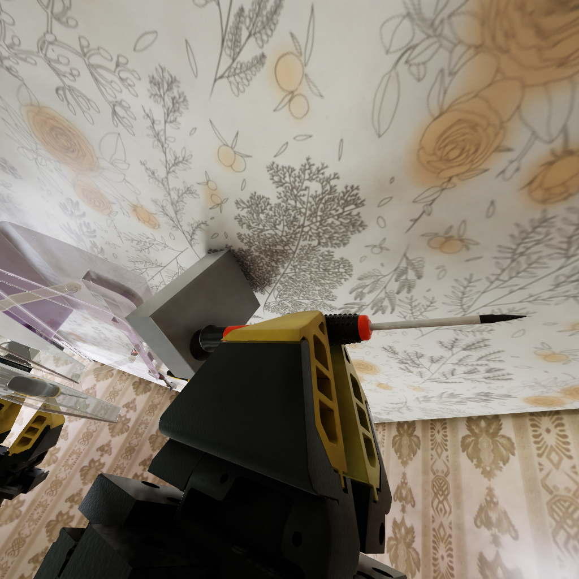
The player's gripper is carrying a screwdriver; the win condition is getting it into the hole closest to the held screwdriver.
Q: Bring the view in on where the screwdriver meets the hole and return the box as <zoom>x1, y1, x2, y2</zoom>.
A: <zoom>150, 290, 250, 390</zoom>
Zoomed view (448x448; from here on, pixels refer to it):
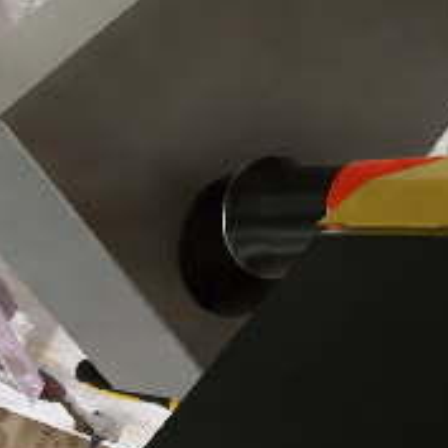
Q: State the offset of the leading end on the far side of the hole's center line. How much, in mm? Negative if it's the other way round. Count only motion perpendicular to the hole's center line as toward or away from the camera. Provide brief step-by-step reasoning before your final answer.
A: Leading end at (264, 216), hole at (239, 244)
Gap along the axis ≈ 8.4 mm
Pushed straight in, it lands at (223, 215)
Its miss has a component of 18.8 px toward the camera
Scale that way ≈ 6.05 px/mm
Offset = 18.8 / 6.05 = 3.1 mm
Answer: -3.1
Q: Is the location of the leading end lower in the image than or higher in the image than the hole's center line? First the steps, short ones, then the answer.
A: Leading end at (264, 216), hole at (239, 244)
Gap along the axis ≈ 8.4 mm
Pushed straight in, it lands at (223, 215)
Its miss has a component of 28.1 px up in the image
Scale that way ≈ 7.5 px/mm
Offset = 28.1 / 7.5 = 3.7 mm
Answer: Higher
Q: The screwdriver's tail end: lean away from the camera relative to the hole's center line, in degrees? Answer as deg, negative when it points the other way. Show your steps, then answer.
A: If it were straight, the screwdriver would be seen about 39° from end-on
It's seen about 42° from end-on
Its tail end leans 42 - 39 = 3° away from the camera, so its leading end points toward the camera
Answer: 3
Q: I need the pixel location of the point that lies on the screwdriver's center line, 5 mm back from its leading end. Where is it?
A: (291, 214)
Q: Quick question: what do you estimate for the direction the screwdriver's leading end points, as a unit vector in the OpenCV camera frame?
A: [-0.85, 0.14, 0.50]
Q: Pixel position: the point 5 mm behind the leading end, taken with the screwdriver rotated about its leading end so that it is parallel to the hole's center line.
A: (290, 217)
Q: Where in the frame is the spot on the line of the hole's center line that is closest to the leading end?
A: (280, 246)
